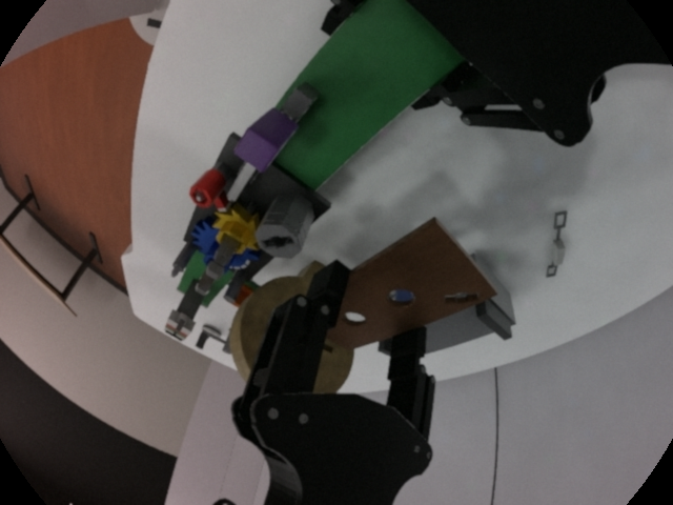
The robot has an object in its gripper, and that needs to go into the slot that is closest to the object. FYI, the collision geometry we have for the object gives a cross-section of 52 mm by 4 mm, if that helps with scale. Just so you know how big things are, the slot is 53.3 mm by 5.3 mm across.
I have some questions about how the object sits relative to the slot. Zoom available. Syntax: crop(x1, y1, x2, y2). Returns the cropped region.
crop(220, 180, 540, 500)
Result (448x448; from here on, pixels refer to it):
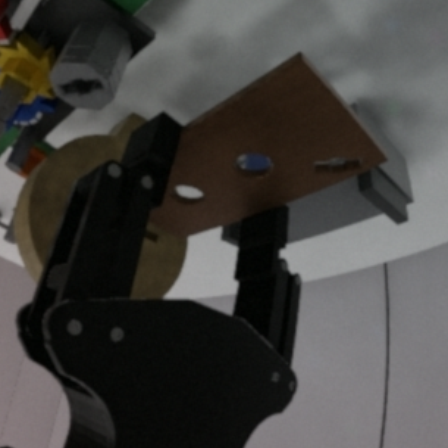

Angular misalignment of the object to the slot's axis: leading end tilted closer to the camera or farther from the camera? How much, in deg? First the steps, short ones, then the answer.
Leading end at [139, 212]
50 mm back along its center line: [219, 178]
If it were straight, that would be at [218, 181]
The difference has a component of 2.0 px farther from the camera
At about 1.77 px/mm, that's 2.0 / 1.77 = 1.1 mm
Its tail end leans asin(1.1 / 50) = 1° that way, so its leading end points closer to the camera
Answer: 1° closer

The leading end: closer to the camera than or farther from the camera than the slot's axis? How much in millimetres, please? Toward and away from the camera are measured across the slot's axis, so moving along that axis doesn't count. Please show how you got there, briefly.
Leading end at [139, 212], slot at [118, 220]
Gap along the axis ≈ 29.4 mm
Pushed straight in, it lands at [106, 224]
Its miss has a component of 12.2 px closer to the camera
Scale that way ≈ 1.6 px/mm
Offset = 12.2 / 1.6 = 7.6 mm
Answer: 7.6 mm closer

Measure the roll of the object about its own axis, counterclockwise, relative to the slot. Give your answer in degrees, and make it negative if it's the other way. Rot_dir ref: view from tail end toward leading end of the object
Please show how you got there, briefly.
Across its leading end, its midline runs from [92, 184] to [181, 236]
Matched to the slot, that would run from [90, 187] to [181, 233]
So it's rolled about 4° clockwise
Answer: -4

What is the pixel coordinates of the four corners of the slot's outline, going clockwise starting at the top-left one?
[76, 194], [158, 234], [156, 243], [73, 204]
